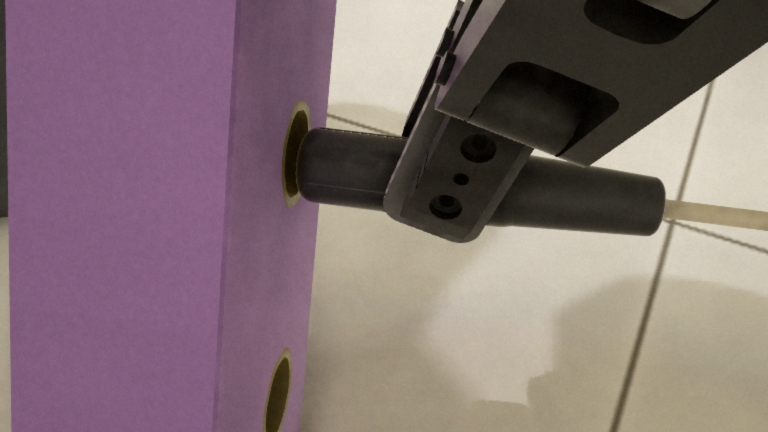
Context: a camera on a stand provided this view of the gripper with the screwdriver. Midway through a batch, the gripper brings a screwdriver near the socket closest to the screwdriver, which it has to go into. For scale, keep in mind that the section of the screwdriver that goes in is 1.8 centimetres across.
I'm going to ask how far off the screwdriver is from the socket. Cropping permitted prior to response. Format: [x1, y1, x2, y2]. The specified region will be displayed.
[240, 0, 570, 330]
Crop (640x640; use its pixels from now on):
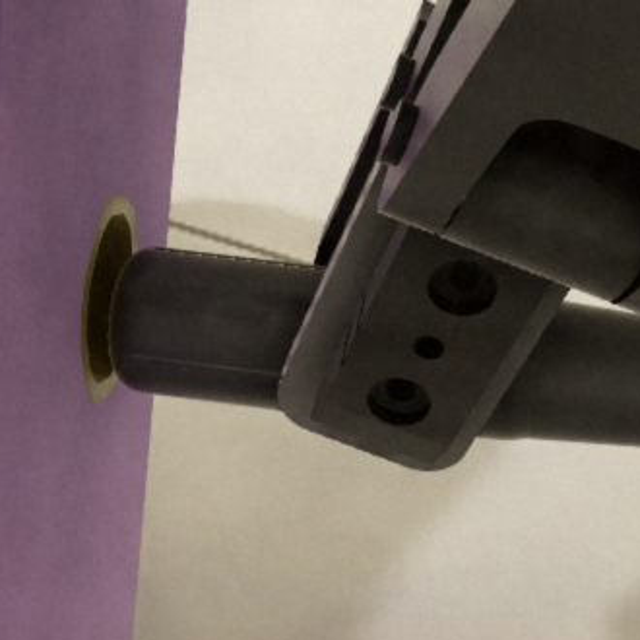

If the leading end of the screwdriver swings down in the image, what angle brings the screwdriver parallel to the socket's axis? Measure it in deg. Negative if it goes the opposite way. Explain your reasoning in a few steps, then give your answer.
Leading end at (120, 315)
50 mm back along its center line: (532, 367)
If it were straight, that would be at (532, 367)
The difference has a component of 0.3 px up in the image
At about 8.49 px/mm, that's 0.3 / 8.49 = 0.0 mm
Its back end leans asin(0.0 / 50) = 0° that way
=> 0

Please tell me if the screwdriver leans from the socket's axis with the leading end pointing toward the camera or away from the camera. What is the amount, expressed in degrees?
1° away

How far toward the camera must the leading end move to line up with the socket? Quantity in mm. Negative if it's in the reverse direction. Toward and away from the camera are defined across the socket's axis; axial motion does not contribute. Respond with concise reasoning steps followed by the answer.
Leading end at (120, 315), socket at (111, 298)
Gap along the axis ≈ 0.8 mm
Pushed straight in, it lands at (114, 315)
Its miss has a component of 5.3 px away from the camera
Scale that way ≈ 2.0 px/mm
Offset = 5.3 / 2.0 = 2.6 mm
=> 2.6

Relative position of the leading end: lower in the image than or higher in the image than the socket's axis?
Lower

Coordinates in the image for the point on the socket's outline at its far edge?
(130, 301)

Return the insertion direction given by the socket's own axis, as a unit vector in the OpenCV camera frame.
[-0.99, -0.13, 0.11]

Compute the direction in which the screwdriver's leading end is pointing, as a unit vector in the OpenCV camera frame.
[-0.98, -0.13, 0.12]

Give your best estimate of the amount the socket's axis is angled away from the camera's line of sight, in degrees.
76

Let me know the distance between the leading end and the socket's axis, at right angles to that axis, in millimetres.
3.3
